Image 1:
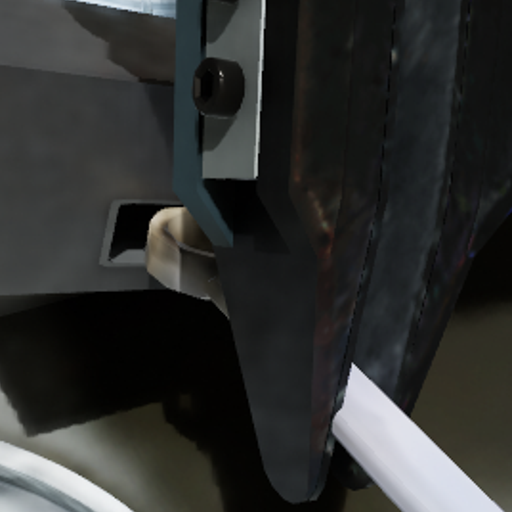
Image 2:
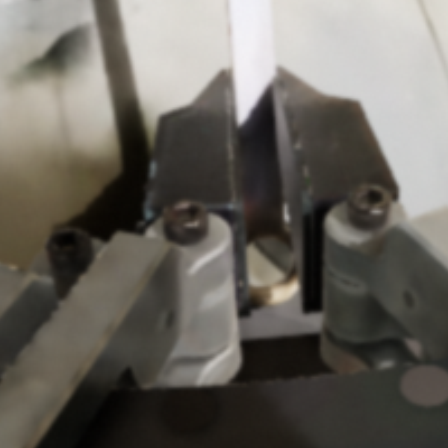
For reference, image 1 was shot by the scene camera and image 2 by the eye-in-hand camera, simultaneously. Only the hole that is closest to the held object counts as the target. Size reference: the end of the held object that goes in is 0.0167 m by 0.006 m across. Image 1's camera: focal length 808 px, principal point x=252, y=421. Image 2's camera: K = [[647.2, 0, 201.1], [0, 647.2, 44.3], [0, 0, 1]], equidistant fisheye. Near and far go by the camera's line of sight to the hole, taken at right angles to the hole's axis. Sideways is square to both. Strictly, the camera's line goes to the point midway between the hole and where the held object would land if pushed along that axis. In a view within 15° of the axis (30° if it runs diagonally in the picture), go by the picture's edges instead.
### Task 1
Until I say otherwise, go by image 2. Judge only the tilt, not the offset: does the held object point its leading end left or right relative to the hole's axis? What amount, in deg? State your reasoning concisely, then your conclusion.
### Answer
Leading end at x=266, y=301
50 mm back along its center line: x=251, y=53
If it were straight, that would be at x=246, y=54
The difference has a component of 4.5 px right
At about 5.12 px/mm, that's 4.5 / 5.12 = 0.9 mm
Its tail end leans asin(0.9 / 50) = 1° that way, so its leading end points left
Answer: Left, 1 degree
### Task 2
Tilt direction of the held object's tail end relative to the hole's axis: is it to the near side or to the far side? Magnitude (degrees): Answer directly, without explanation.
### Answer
Near side, 1 degree
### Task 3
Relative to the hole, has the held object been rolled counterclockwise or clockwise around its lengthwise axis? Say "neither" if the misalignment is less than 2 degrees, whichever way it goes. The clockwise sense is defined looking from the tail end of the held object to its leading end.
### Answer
Counterclockwise
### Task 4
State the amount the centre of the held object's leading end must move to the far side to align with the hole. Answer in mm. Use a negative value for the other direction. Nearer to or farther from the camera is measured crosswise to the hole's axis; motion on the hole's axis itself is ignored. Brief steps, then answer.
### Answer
Image 2: leading end at x=266, y=301, hole at x=265, y=300
Image 1: leading end at x=179, y=223, hole at x=175, y=234
Let g be the gap along the axis, d the offset away from image 2's camera, and s the offset to the right in image 2
s ≈ 0.1 mm
In image 2 it looks -0.3 mm out along the axis: 0.95 g + 0.32 d = -0.3
In image 1 it looks 1.5 mm across the axis (right is positive): -0.8 d - 0.59 s = 1.5
Solving: g = 0.3 mm, d = -1.9 mm
Answer: 1.9
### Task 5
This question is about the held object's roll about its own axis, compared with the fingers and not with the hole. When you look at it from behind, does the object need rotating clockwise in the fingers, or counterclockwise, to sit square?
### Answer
clockwise
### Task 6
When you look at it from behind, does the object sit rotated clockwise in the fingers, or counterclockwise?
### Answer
counterclockwise
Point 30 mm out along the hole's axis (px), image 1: x=285, y=351
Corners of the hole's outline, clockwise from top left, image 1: x=119, y=202, x=240, y=206, x=223, y=262, x=106, y=264
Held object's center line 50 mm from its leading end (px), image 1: x=387, y=441
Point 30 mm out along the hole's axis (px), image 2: x=254, y=156
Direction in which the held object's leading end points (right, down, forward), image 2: [0.06, 1.00, -0.07]
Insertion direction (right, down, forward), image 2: [0.08, 0.99, -0.08]
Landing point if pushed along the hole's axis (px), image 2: x=266, y=303
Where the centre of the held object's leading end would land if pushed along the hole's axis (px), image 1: x=178, y=222
